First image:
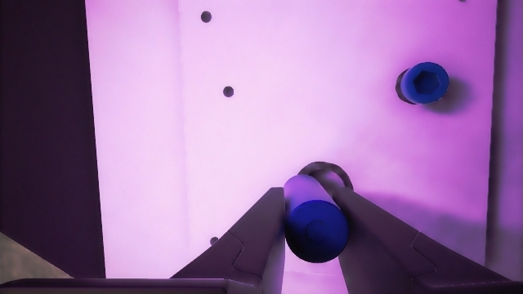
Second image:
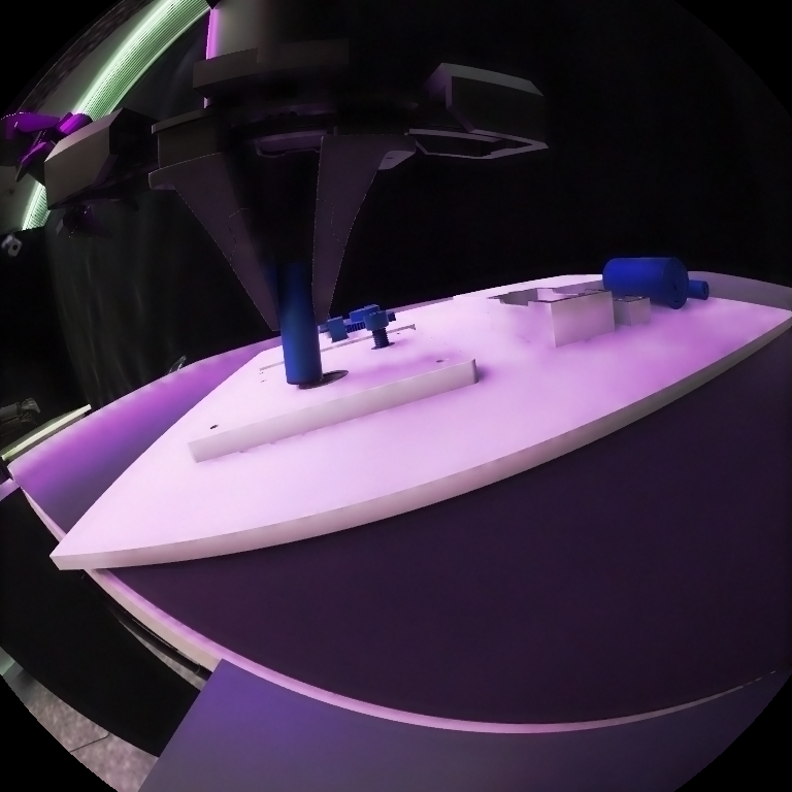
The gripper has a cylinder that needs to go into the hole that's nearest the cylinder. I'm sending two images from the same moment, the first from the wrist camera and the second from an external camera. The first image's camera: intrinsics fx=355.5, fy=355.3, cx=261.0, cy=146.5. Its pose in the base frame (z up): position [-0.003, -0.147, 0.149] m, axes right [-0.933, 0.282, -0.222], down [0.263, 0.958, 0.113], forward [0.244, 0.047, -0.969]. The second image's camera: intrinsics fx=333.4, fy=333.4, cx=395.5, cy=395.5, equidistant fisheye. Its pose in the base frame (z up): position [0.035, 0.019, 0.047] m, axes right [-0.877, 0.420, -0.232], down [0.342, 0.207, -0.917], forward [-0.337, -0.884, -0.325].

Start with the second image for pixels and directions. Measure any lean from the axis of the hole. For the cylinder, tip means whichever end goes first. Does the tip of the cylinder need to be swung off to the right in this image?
Yes.

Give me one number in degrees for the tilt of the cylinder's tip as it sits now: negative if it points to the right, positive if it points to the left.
+11°

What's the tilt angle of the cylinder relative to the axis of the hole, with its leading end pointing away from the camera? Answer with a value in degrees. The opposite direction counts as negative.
-2

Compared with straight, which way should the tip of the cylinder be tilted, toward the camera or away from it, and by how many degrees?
Away from the camera, 2°

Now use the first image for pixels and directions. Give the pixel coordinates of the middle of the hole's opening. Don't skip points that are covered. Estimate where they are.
(322, 191)

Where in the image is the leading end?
(302, 194)

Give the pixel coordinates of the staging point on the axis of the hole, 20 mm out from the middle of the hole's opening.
(319, 205)

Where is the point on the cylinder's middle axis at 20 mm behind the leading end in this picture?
(306, 206)

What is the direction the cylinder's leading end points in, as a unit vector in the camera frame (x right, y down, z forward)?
[0.04, -0.05, 1.00]

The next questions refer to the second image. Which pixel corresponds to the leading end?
(305, 380)

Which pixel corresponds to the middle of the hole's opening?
(323, 379)

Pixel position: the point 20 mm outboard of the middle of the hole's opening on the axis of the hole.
(309, 334)

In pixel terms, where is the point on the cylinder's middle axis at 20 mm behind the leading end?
(299, 333)

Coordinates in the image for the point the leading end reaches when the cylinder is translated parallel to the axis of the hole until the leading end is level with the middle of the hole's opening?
(306, 384)

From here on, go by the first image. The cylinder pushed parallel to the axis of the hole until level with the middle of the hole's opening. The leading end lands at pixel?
(302, 193)
